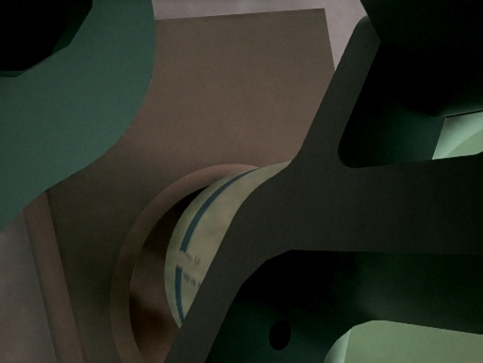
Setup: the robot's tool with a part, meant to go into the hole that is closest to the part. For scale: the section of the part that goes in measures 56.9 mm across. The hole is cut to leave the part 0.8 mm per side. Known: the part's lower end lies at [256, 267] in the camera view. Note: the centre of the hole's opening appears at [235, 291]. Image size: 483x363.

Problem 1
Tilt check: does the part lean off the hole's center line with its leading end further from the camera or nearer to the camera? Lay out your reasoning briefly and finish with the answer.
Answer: If it were straight, the part would be seen about 32° from end-on
It's seen about 29° from end-on
Its tail end leans 32 - 29 = 3° nearer to the camera, so its leading end points further from the camera
So: Further

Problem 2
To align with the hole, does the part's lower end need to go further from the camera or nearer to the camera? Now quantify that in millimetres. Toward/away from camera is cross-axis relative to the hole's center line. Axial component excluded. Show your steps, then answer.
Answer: Leading end at [256, 267], hole at [235, 291]
Gap along the axis ≈ 2.4 mm
Pushed straight in, it lands at [252, 265]
Its miss has a component of 8.7 px further from the camera
Scale that way ≈ 3.2 px/mm
Offset = 8.7 / 3.2 = 2.7 mm
So: 2.7 mm nearer

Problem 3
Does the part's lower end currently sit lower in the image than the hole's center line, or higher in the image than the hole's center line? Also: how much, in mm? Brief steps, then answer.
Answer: Leading end at [256, 267], hole at [235, 291]
Gap along the axis ≈ 2.4 mm
Pushed straight in, it lands at [252, 265]
Its miss has a component of 29.2 px toward the top of the picture
Scale that way ≈ 3.78 px/mm
Offset = 29.2 / 3.78 = 7.7 mm
So: 7.7 mm higher

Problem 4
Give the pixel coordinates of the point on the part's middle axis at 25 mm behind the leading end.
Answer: [307, 285]

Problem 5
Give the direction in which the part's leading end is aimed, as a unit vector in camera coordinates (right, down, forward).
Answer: [-0.44, -0.02, 0.90]

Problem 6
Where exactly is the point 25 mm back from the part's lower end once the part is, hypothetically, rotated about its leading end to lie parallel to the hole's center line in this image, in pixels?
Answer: [313, 281]
